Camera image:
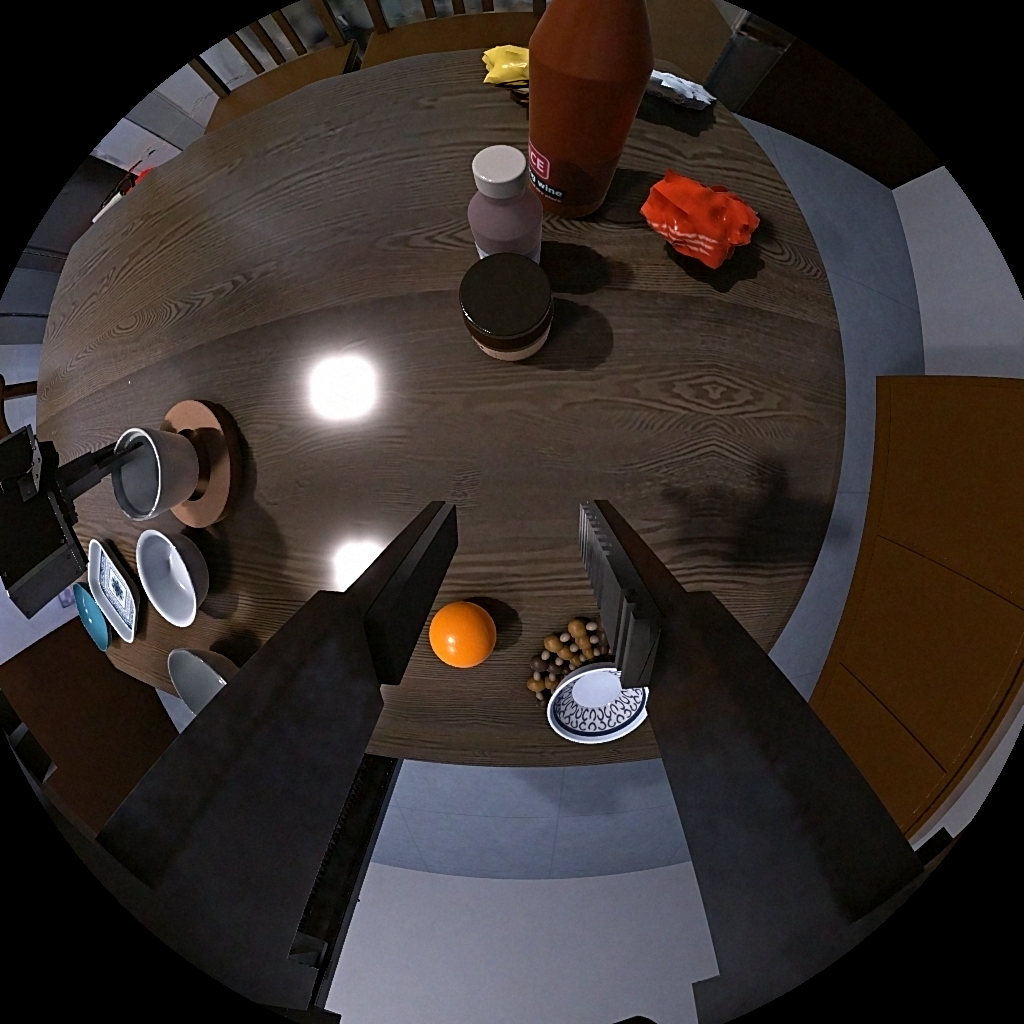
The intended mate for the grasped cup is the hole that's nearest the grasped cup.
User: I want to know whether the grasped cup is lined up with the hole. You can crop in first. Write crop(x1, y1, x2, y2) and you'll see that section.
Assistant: crop(100, 410, 250, 560)
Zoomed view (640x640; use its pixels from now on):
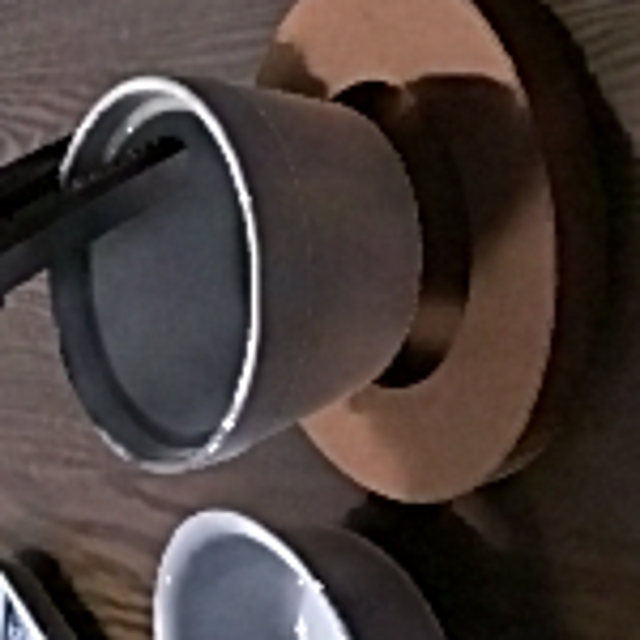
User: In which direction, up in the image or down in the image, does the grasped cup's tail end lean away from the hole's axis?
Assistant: up
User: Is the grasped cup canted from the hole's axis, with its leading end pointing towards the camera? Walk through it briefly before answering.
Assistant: If it were straight, the grasped cup would be seen about 52° from end-on
It's seen about 45° from end-on
Its tail end leans 52 - 45 = 7° towards the camera, so its leading end points away from the camera
=> no
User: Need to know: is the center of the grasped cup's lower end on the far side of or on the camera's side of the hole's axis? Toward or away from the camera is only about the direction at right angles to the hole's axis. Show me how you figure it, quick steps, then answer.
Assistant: Leading end at (330, 249), hole at (376, 236)
Gap along the axis ≈ 13.3 mm
Pushed straight in, it lands at (367, 240)
Its miss has a component of 10.1 px away from the camera
Scale that way ≈ 2.28 px/mm
Offset = 10.1 / 2.28 = 4.4 mm
=> far side
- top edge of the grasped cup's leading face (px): (317, 108)
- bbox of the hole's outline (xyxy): [292, 80, 471, 388]
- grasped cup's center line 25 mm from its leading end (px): (264, 258)
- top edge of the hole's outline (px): (357, 82)
